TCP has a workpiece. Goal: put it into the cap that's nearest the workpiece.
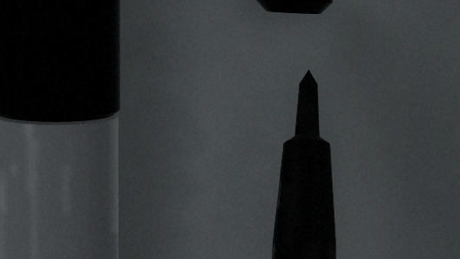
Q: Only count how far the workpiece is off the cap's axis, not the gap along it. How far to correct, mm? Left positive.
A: 2 mm
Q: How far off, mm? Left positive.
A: -2 mm
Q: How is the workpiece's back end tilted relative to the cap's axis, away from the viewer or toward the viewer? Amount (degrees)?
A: Toward, 24 degrees
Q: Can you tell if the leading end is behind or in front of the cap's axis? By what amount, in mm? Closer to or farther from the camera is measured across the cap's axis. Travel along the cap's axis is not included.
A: Hard to tell from this view: probably between 11 mm in front and 14 mm behind. A closer look or another angle would help.
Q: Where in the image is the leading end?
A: (308, 69)
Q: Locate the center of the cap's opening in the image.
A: (293, 12)
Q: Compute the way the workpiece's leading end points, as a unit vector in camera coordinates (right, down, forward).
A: [0.02, -0.98, 0.21]
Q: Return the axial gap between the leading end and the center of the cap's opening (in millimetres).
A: 7 mm
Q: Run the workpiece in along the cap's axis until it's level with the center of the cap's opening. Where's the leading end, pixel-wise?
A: (311, 13)
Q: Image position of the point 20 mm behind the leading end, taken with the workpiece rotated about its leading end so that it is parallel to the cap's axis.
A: (302, 216)
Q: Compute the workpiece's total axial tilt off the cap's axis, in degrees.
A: 24 degrees
